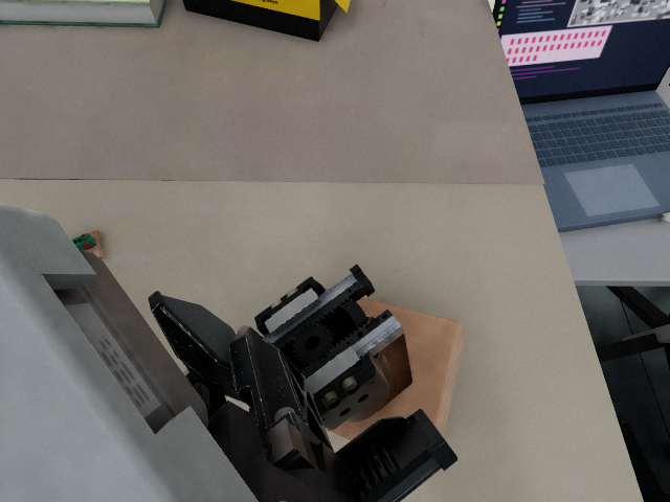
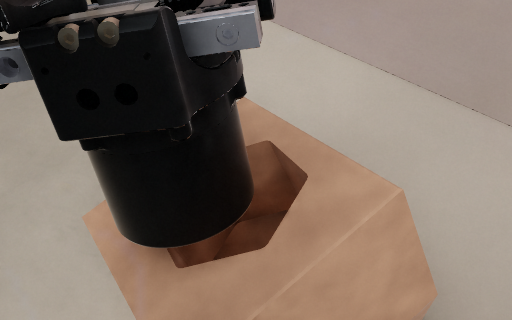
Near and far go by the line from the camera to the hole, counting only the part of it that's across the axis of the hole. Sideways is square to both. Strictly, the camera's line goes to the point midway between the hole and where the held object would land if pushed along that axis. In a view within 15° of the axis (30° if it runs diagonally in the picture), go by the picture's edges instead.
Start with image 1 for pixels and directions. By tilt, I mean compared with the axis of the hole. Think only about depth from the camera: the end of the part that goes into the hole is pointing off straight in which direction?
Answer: Away from the camera
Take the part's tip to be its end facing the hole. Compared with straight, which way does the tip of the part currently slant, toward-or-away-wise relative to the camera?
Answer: Away from the camera
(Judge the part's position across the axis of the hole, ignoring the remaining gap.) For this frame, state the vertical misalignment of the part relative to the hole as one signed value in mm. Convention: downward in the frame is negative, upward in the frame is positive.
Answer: -10.7 mm
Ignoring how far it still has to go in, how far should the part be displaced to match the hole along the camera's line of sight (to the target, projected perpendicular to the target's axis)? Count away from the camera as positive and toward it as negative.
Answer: -7.5 mm
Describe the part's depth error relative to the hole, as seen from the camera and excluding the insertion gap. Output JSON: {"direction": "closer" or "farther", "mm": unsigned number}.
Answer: {"direction": "farther", "mm": 7.5}
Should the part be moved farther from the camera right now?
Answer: No
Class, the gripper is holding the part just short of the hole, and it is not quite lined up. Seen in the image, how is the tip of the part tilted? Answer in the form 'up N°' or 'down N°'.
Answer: down 15°
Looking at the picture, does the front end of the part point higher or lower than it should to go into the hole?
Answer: lower
